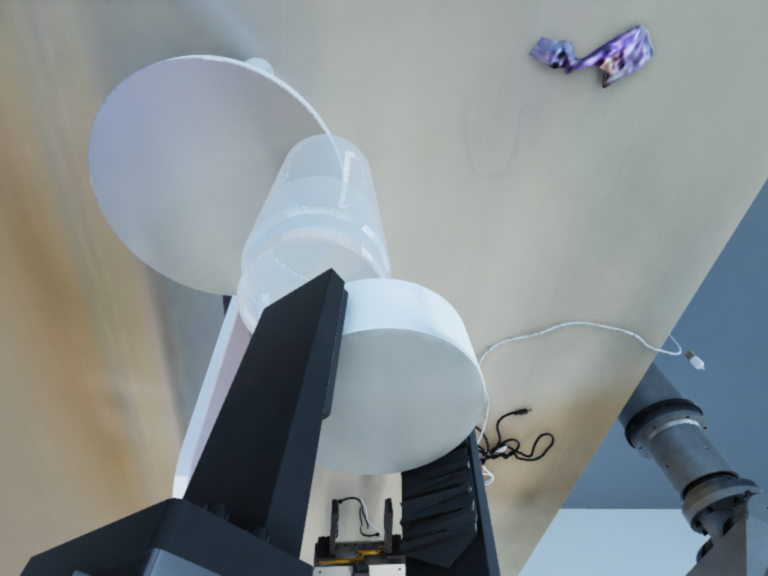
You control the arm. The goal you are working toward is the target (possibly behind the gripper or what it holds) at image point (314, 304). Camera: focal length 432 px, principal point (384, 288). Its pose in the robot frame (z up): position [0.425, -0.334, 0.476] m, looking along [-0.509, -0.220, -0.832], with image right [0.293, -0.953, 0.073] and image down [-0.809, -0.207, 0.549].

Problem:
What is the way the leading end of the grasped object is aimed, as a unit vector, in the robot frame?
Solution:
[-0.01, 0.01, -1.00]

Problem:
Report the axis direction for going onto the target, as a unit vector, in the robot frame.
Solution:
[0.00, 0.00, -1.00]

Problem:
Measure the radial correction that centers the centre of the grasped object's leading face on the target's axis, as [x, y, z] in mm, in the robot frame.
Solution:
[-5.6, 24.1, 0.0]

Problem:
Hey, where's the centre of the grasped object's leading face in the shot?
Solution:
(375, 356)

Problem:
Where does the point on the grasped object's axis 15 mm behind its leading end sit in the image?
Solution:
(378, 386)

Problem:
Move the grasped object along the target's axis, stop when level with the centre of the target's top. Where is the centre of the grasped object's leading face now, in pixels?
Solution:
(371, 305)

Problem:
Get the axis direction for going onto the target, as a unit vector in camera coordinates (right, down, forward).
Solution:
[-0.07, -0.55, 0.83]

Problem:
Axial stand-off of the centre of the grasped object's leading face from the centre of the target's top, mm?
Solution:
33 mm

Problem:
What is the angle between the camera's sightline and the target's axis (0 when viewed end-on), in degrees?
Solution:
36°

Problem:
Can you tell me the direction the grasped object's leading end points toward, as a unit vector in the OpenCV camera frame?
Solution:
[-0.08, -0.54, 0.84]

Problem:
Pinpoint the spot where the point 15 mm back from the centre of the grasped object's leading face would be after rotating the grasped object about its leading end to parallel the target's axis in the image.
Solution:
(378, 386)

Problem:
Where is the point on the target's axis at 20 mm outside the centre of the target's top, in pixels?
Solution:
(310, 334)

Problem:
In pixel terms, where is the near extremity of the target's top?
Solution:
(311, 236)

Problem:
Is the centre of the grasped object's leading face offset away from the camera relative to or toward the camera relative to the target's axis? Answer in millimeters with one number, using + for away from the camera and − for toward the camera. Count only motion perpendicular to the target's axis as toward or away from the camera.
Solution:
0

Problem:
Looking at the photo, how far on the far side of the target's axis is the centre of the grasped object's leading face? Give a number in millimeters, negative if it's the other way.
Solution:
0

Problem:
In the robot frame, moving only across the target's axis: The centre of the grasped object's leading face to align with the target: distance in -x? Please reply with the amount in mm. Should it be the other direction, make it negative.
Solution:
+6

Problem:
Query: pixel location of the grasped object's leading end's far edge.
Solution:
(371, 419)
